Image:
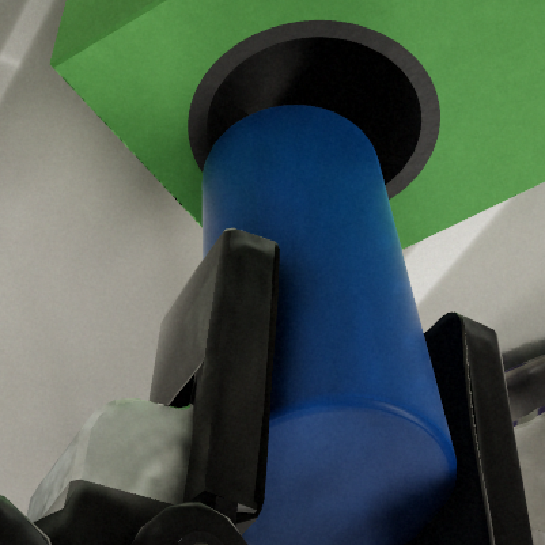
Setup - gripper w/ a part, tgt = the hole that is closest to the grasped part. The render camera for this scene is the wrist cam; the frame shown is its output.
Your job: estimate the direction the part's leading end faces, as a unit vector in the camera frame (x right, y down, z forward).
[-0.05, -0.50, 0.87]

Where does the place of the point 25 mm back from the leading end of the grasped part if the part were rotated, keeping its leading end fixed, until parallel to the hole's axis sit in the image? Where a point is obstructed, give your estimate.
(298, 287)

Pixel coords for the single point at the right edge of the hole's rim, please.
(421, 118)

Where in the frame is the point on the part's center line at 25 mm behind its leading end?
(304, 279)

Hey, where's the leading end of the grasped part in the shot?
(290, 177)

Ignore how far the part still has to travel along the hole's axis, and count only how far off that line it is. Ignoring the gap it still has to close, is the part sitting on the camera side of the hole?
No

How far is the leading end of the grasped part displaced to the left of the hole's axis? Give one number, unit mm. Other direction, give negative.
4.5

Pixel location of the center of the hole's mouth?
(314, 128)

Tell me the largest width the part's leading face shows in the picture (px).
177 px

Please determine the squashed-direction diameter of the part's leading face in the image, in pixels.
143 px

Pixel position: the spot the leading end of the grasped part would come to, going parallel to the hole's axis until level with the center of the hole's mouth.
(290, 170)

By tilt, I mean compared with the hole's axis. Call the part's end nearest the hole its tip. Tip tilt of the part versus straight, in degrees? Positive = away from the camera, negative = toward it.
+3.3°

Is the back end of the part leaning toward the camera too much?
Yes
